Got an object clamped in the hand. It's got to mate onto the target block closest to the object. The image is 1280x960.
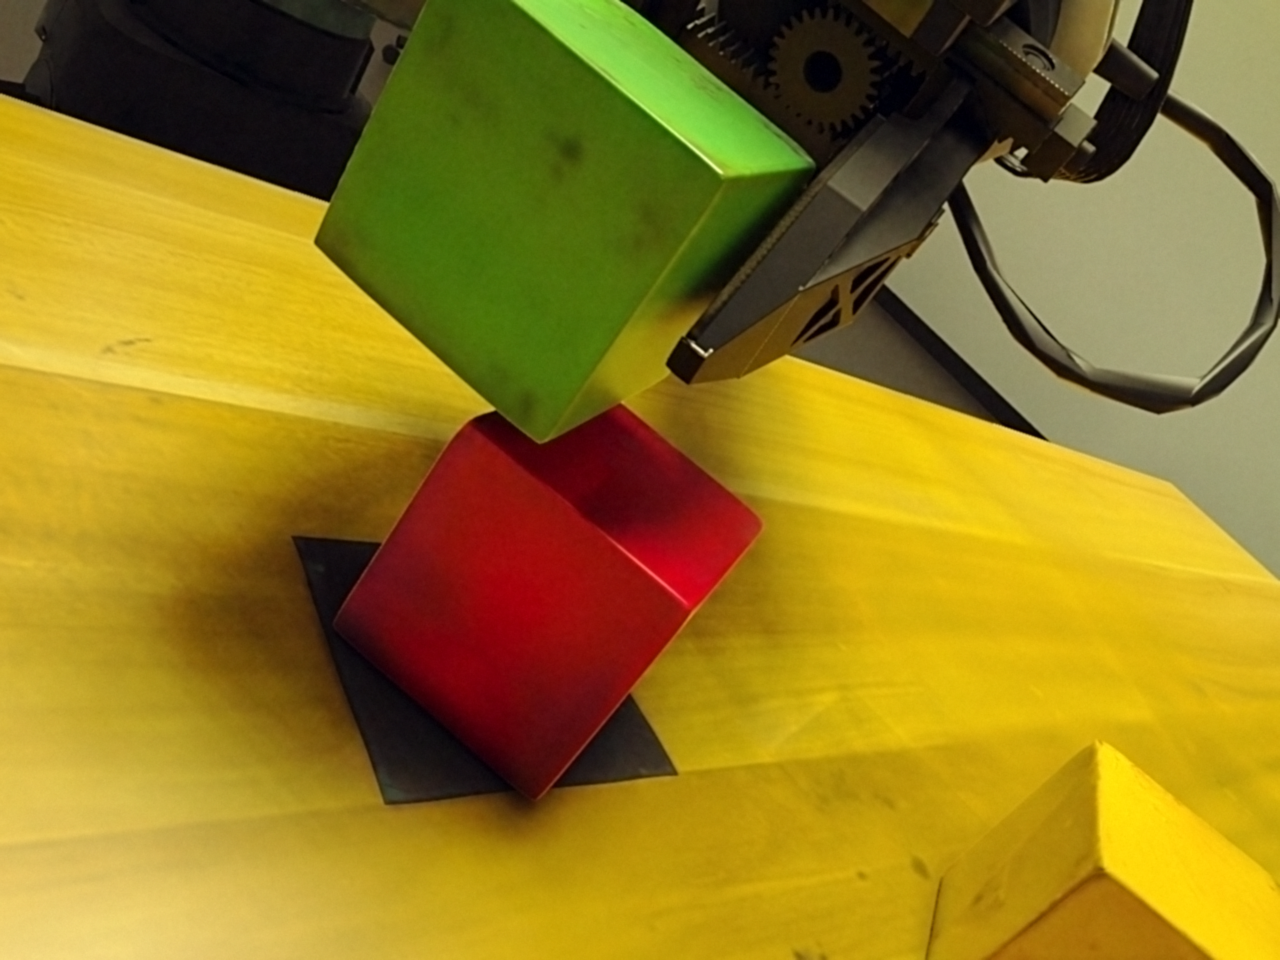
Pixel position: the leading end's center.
(504, 318)
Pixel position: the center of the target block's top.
(631, 472)
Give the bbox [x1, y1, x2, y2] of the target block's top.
[459, 365, 772, 613]
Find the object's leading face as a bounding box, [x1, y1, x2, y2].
[306, 218, 666, 450]
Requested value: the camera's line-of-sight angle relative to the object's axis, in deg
64.0°
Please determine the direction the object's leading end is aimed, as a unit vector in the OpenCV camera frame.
[-0.53, 0.70, 0.48]
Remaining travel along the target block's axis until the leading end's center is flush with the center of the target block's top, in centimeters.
0.79 cm
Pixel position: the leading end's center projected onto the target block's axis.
(662, 431)
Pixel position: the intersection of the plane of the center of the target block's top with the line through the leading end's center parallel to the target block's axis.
(476, 363)
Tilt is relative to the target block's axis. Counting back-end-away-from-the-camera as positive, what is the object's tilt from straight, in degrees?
-4.2 degrees
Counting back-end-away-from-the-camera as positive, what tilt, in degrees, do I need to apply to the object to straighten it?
4.2 degrees
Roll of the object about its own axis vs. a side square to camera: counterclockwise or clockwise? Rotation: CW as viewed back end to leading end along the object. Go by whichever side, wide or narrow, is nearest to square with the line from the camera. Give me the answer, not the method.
Clockwise
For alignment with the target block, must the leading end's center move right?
Yes
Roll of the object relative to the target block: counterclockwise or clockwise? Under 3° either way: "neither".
neither
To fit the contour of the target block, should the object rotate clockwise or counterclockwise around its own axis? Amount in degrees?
Counterclockwise, 1.2°
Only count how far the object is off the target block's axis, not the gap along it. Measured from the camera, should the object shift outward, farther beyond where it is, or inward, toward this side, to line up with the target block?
Inward
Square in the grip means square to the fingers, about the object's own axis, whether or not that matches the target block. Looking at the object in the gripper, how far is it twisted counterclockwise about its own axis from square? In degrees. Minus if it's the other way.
-2.7
